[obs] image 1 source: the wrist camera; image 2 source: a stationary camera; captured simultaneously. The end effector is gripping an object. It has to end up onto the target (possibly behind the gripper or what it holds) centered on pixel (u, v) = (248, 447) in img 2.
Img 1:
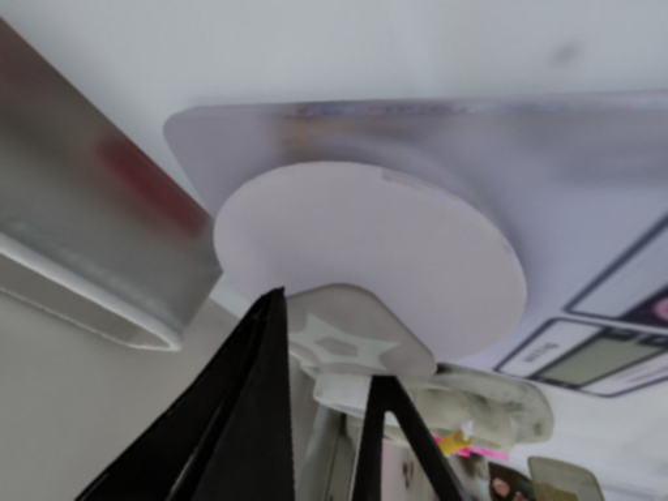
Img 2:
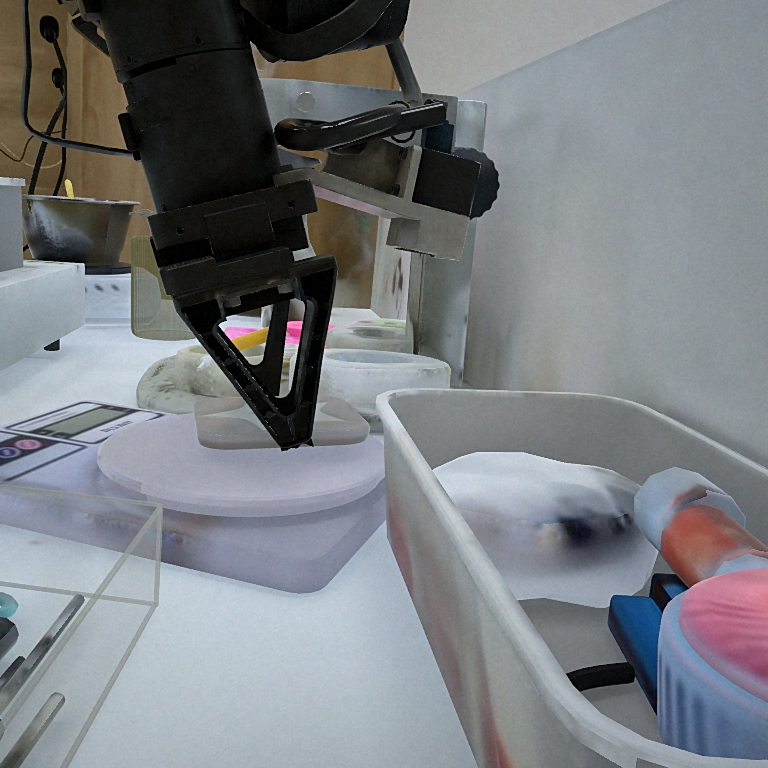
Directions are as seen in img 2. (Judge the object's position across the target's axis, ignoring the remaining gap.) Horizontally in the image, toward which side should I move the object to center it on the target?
The left.

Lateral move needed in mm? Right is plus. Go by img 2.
-12.6 mm

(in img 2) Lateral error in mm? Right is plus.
12.6 mm

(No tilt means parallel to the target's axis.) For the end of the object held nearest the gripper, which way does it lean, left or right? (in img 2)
left

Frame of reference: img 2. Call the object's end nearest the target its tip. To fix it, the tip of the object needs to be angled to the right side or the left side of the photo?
It needs to be angled to the left side.

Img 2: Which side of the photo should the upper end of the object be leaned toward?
The right.

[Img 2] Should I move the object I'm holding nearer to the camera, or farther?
I should move it nearer.

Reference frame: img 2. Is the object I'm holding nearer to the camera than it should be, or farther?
It's farther than it should be.

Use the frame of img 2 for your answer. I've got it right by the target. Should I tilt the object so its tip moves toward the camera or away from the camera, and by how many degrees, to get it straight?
Tip away from the camera, 2°

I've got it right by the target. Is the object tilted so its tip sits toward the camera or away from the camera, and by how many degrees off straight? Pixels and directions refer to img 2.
Tip toward the camera, 2°

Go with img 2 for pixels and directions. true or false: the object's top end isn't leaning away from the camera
false
